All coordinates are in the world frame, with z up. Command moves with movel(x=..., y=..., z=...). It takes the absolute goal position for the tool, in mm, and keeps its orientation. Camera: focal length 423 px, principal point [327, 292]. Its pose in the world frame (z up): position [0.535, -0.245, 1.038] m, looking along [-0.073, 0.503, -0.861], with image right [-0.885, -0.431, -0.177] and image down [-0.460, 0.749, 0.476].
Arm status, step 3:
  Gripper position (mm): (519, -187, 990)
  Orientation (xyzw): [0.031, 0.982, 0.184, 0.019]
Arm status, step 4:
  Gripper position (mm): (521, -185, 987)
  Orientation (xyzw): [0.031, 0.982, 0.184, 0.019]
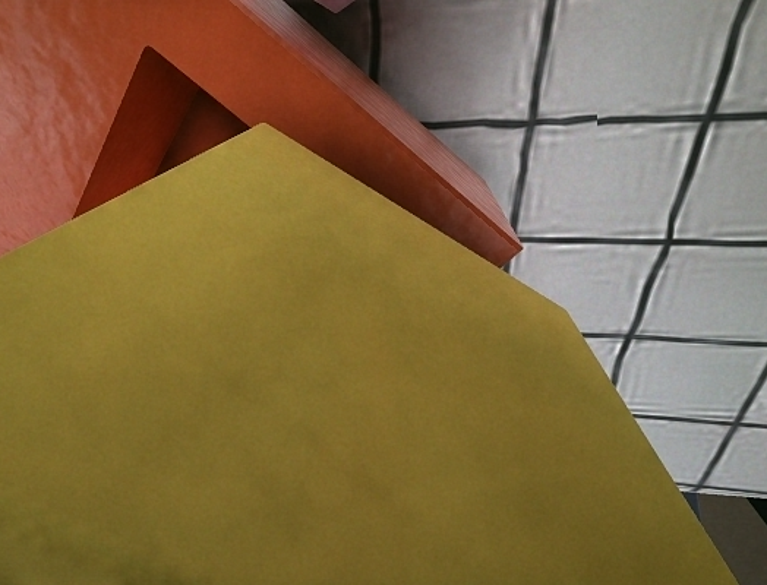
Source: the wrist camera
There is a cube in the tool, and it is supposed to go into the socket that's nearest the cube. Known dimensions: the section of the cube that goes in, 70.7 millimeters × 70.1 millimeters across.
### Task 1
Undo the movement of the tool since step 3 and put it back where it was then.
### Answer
movel(x=519, y=-187, z=990)
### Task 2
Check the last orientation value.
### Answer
[0.031, 0.982, 0.184, 0.019]
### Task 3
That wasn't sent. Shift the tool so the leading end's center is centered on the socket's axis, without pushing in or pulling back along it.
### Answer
movel(x=554, y=-180, z=987)
